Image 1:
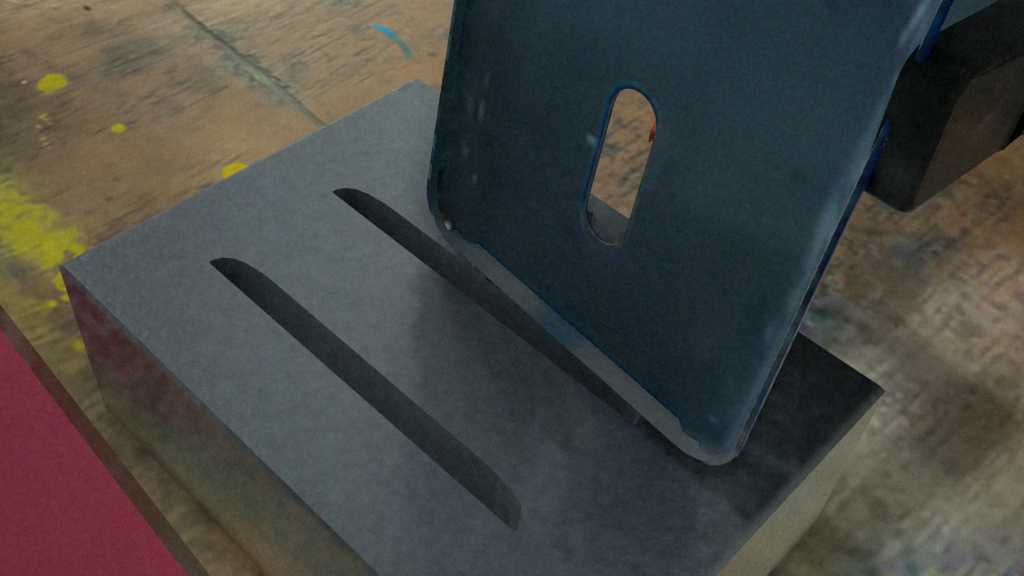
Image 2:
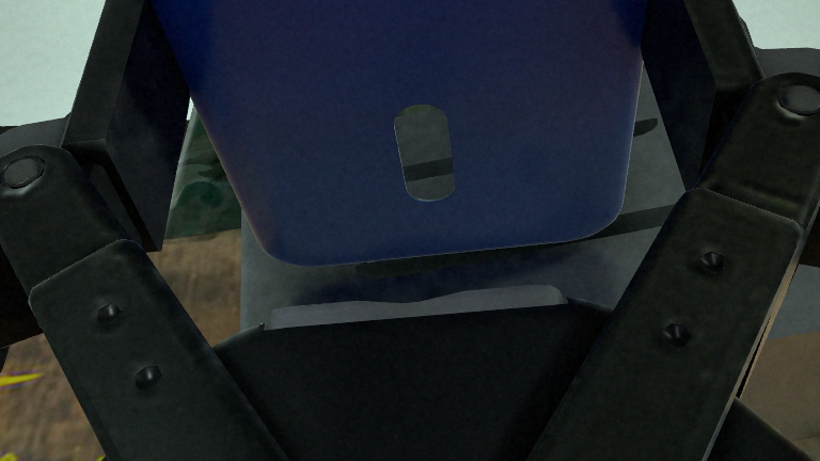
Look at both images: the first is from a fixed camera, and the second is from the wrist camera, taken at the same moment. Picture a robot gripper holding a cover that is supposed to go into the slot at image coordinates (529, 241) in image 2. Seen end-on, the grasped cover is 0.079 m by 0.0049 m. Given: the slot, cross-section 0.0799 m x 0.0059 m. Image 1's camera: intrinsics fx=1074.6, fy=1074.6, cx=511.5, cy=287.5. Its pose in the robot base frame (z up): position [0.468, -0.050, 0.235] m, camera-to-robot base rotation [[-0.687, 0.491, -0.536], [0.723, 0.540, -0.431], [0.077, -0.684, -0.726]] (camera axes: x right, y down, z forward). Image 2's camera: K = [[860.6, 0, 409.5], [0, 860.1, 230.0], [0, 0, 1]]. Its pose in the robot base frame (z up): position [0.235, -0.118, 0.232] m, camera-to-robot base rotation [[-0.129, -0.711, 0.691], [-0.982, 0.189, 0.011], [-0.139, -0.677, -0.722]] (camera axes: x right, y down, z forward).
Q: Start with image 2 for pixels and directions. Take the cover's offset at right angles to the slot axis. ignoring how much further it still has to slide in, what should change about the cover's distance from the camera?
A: make it farther
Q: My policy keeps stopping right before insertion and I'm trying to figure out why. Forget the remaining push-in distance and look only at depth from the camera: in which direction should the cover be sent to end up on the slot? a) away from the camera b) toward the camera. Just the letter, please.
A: a
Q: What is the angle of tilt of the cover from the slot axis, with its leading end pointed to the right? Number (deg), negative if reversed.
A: -1
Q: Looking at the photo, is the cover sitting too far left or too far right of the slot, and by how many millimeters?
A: Too far left, 20 mm
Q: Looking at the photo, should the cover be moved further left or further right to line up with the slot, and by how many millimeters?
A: Further right, 20 mm
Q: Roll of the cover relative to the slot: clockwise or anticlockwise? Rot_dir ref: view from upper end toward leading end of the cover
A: Clockwise
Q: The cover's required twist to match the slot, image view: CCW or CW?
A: CCW
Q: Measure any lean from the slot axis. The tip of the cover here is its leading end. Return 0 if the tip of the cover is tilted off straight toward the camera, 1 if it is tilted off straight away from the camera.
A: 1
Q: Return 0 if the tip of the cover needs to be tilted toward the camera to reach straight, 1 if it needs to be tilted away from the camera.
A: 0
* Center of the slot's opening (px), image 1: [480, 290]
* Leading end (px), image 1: [564, 335]
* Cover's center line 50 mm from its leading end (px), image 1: [632, 94]
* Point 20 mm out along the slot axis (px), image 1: [487, 213]
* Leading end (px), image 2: [441, 250]
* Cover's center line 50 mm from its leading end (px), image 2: [416, 92]
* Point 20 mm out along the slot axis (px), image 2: [526, 177]
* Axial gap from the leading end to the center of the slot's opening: 4 mm
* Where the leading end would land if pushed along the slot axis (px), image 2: [443, 260]
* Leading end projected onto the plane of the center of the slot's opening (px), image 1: [562, 348]
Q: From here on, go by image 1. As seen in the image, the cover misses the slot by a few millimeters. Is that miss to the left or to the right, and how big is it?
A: To the right, 16 mm
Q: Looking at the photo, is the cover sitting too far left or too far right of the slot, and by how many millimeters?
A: Too far right, 16 mm
